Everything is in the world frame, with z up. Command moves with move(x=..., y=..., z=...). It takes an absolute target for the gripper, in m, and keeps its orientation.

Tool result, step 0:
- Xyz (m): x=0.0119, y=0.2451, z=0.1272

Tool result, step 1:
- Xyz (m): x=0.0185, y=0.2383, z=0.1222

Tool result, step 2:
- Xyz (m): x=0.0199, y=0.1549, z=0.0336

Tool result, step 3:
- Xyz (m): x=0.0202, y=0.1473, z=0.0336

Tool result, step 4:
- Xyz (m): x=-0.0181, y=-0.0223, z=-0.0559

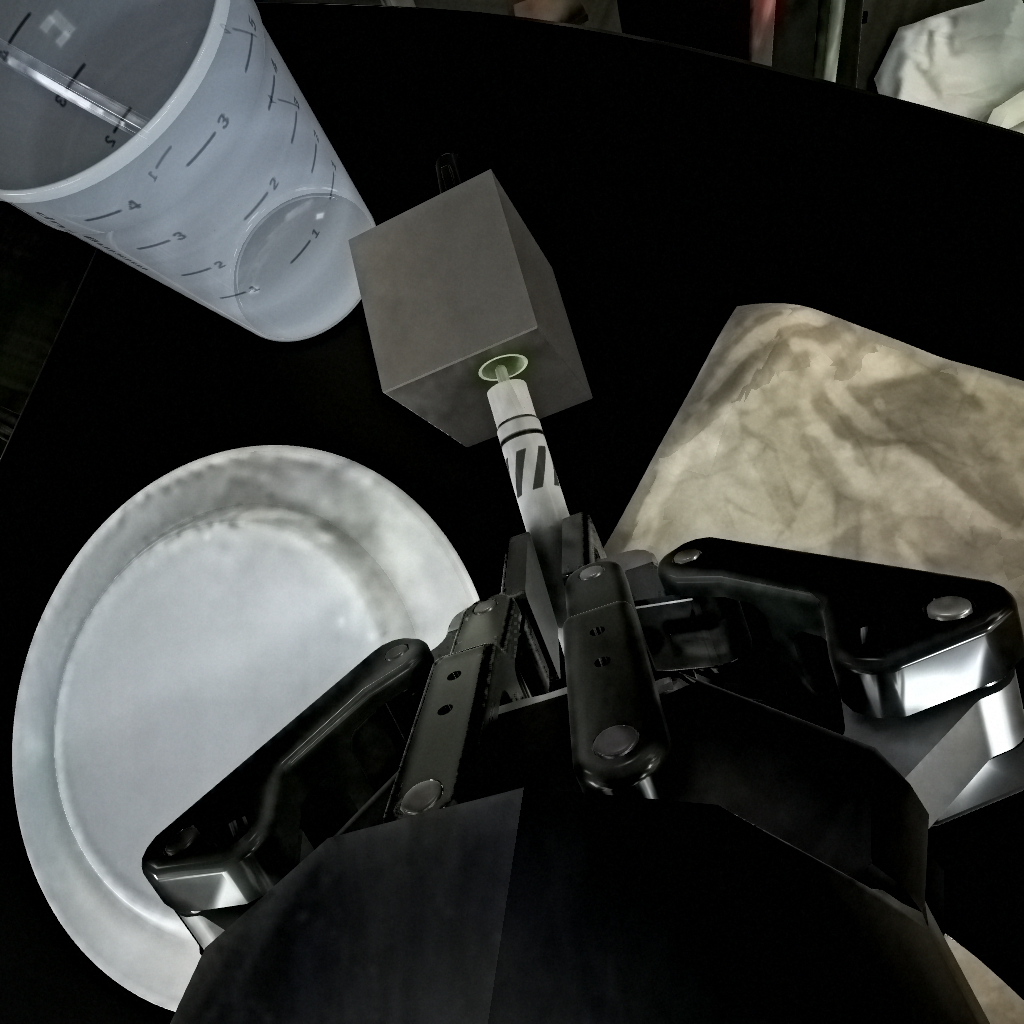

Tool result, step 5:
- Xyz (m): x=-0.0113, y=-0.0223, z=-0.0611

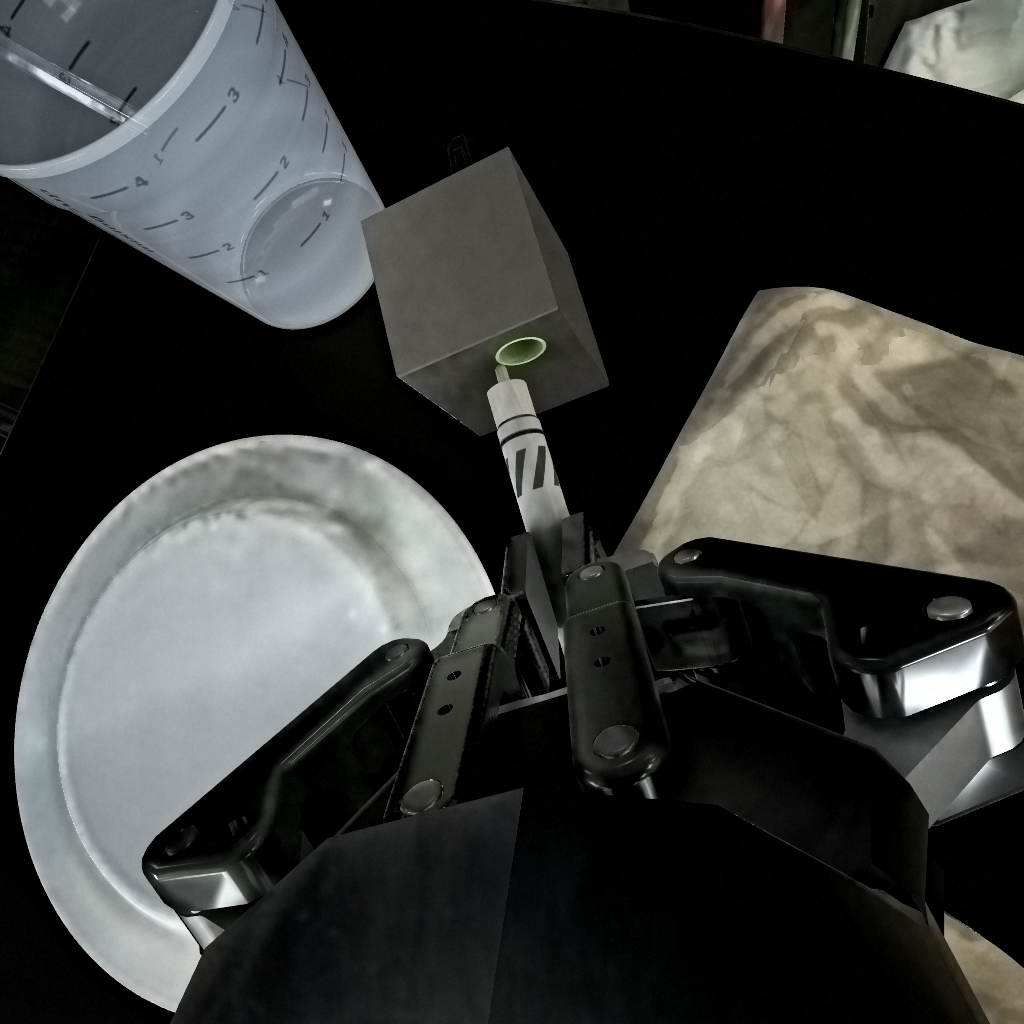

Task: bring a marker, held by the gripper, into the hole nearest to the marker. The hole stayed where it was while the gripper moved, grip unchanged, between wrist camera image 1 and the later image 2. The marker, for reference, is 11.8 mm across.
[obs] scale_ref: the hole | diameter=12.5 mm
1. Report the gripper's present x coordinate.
-0.0113

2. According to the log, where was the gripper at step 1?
x=0.0185, y=0.2383, z=0.1222
